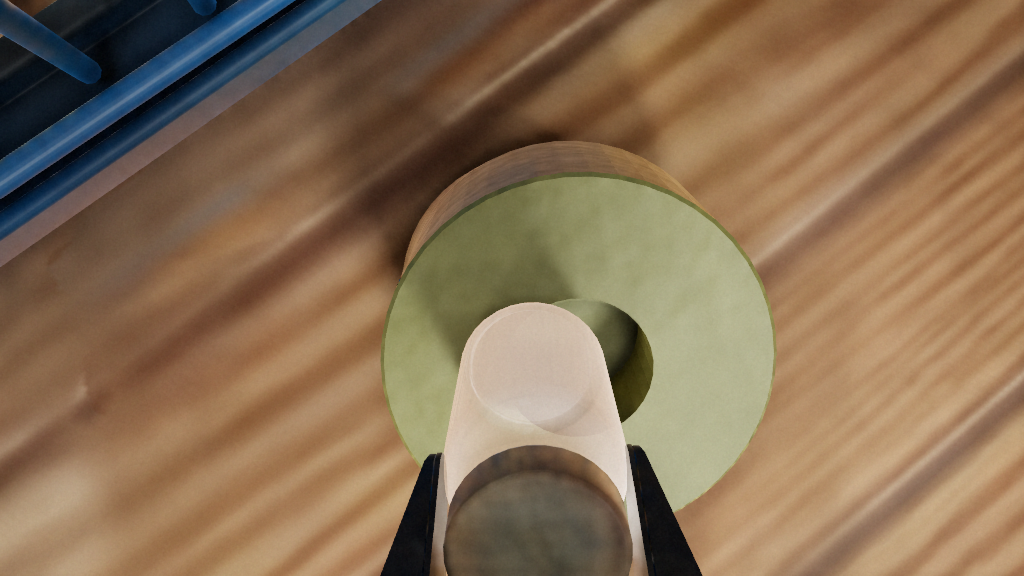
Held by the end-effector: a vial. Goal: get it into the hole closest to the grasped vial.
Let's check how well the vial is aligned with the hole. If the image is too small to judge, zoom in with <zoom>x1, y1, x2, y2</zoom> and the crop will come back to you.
<zoom>340, 46, 870, 576</zoom>
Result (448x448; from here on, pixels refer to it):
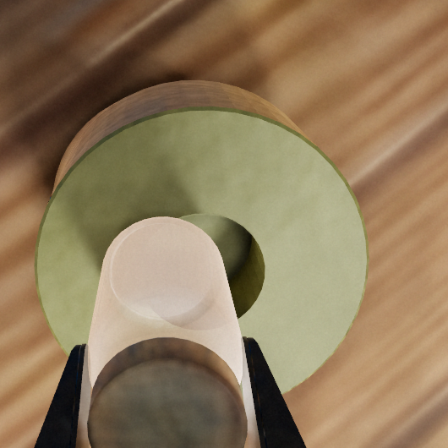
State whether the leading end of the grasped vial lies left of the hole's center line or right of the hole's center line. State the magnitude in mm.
Left, 7 mm
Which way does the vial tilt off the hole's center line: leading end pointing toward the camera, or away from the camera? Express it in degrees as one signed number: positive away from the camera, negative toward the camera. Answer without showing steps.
1.1
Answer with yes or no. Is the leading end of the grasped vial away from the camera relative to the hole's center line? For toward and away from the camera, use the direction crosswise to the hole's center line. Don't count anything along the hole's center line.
No
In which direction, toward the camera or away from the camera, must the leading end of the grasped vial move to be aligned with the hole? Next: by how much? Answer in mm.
Away, 3 mm
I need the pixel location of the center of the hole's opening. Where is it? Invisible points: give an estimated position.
[201, 273]
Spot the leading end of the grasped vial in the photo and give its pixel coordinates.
[162, 271]
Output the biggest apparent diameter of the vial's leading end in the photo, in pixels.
119 px
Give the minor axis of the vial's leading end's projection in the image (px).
110 px
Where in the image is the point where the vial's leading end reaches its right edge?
[222, 264]
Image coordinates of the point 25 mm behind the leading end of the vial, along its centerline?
[164, 331]
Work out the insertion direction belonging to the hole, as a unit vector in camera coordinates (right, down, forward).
[0.00, -0.31, 0.95]
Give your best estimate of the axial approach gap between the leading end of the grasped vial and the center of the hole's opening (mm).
3 mm
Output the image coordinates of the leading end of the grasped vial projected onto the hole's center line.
[202, 279]
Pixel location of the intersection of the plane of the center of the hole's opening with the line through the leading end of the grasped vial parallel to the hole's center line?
[162, 265]
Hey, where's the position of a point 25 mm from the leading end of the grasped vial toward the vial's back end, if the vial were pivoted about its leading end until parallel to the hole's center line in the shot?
[166, 334]
